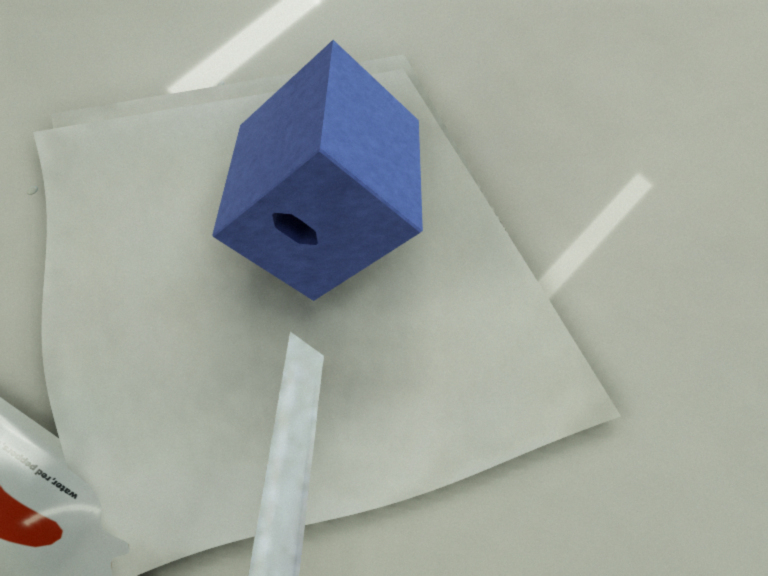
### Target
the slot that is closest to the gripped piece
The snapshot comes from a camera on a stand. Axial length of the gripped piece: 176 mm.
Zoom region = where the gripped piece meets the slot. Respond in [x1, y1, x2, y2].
[120, 190, 490, 560]
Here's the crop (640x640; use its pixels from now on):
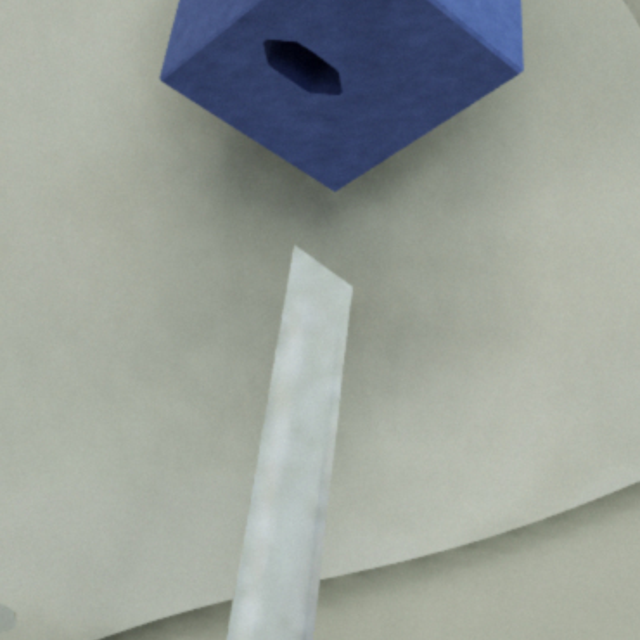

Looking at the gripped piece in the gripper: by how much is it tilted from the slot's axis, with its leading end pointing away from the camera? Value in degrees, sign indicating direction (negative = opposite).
9

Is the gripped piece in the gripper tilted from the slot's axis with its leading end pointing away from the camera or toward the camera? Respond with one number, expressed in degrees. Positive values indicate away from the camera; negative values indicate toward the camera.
9

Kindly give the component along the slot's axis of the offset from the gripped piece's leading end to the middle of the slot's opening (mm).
30 mm

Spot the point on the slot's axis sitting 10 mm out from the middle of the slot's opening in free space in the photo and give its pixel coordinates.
(295, 126)

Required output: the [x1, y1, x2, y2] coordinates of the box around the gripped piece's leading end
[293, 245, 353, 287]

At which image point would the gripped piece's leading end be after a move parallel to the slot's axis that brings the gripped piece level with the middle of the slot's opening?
(344, 69)

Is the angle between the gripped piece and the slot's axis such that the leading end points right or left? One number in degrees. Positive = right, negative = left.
2

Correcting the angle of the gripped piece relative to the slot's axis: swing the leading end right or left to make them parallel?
Left

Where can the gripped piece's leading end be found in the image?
(323, 266)

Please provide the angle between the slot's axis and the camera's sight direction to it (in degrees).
45°

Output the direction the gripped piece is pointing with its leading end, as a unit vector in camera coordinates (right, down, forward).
[0.01, -0.65, 0.76]
